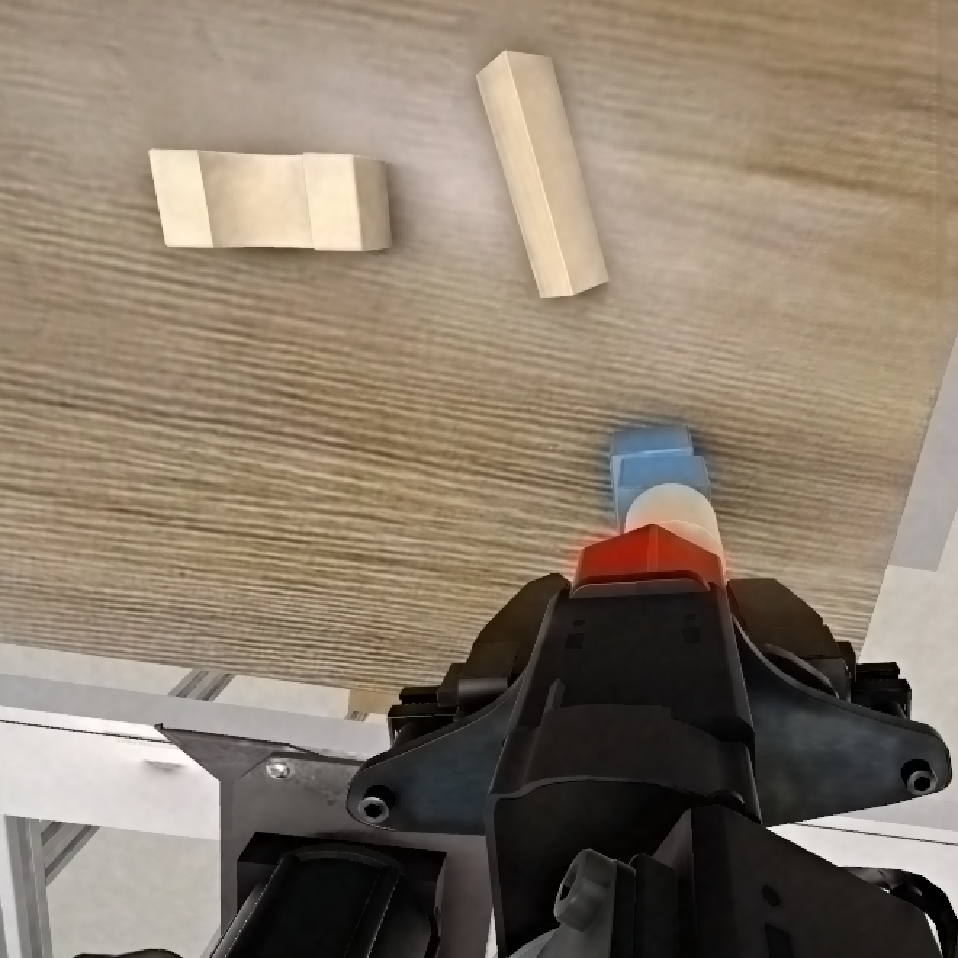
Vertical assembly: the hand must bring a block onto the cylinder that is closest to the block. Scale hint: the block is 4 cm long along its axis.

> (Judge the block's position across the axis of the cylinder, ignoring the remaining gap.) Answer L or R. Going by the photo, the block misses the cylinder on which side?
L
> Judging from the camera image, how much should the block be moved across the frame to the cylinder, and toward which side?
6 mm toward the right
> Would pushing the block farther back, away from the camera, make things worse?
Yes
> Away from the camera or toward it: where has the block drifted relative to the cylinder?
Away from it
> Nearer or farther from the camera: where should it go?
nearer
